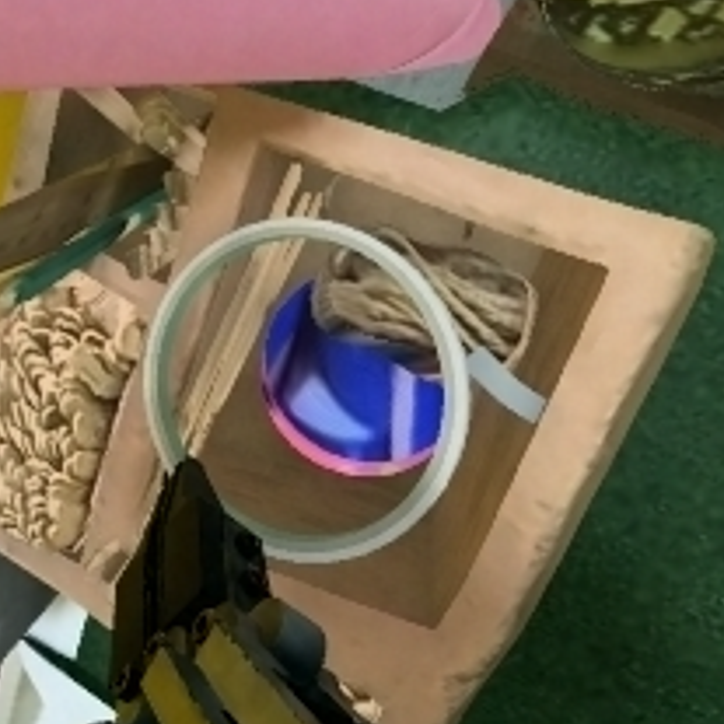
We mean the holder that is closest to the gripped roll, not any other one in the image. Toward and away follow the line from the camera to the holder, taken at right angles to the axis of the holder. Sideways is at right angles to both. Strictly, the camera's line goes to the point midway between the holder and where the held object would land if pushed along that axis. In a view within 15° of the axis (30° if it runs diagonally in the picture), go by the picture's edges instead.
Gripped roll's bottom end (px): [292, 381]
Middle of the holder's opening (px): [337, 402]
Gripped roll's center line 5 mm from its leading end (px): [285, 382]
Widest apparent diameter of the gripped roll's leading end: 337 px
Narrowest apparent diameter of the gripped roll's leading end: 310 px
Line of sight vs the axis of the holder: 19°

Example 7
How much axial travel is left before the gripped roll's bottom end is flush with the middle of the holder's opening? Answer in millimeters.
Unclear from this far: roughly 21 to 43 mm. A closer look would settle it.
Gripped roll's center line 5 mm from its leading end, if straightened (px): [289, 387]
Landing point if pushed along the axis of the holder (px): [307, 356]

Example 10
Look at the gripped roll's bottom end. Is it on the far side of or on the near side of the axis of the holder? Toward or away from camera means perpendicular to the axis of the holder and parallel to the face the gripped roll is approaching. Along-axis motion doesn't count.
Near side

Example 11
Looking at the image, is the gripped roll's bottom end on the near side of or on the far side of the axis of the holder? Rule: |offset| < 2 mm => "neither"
Near side

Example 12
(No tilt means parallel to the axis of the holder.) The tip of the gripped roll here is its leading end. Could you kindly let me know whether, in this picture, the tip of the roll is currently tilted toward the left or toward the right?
The tip is tilted toward the right.

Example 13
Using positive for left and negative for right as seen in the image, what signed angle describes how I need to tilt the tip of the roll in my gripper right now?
15°

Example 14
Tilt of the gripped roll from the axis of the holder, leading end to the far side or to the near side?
Far side
